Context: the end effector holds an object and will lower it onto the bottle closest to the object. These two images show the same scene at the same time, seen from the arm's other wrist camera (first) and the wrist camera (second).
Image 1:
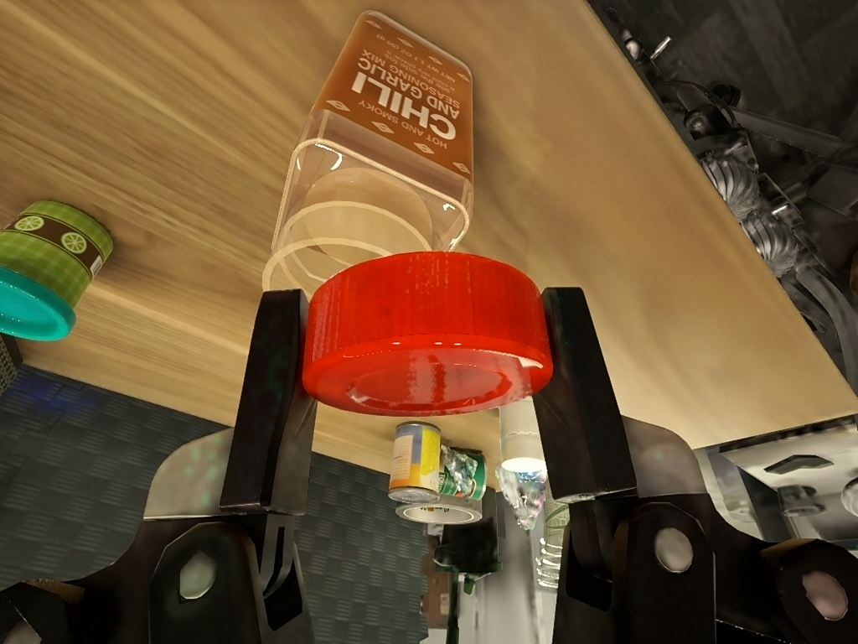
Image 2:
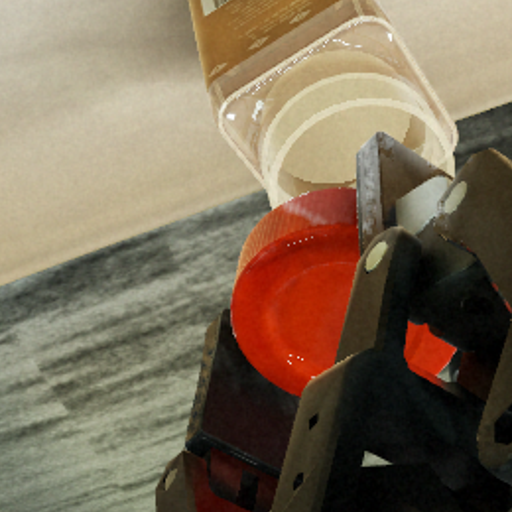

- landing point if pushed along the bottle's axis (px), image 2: (341, 257)
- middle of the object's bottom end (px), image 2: (349, 280)
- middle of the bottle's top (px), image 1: (349, 303)
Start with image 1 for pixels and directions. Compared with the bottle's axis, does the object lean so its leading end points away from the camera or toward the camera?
toward
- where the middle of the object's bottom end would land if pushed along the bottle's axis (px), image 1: (428, 288)
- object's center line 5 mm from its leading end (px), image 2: (348, 295)
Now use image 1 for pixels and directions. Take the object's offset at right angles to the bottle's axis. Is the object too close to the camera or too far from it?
Too close
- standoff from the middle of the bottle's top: 7.6 mm
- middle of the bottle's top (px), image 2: (363, 181)
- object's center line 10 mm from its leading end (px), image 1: (428, 367)
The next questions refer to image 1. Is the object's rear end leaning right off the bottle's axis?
yes
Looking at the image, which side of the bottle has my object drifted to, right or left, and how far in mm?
Right, 15.7 mm
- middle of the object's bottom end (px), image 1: (425, 317)
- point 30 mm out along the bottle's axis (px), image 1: (318, 437)
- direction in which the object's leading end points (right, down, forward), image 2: [0.06, -0.57, 0.82]
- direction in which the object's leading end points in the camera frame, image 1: [-0.05, -0.90, 0.43]
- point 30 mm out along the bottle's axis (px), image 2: (401, 273)
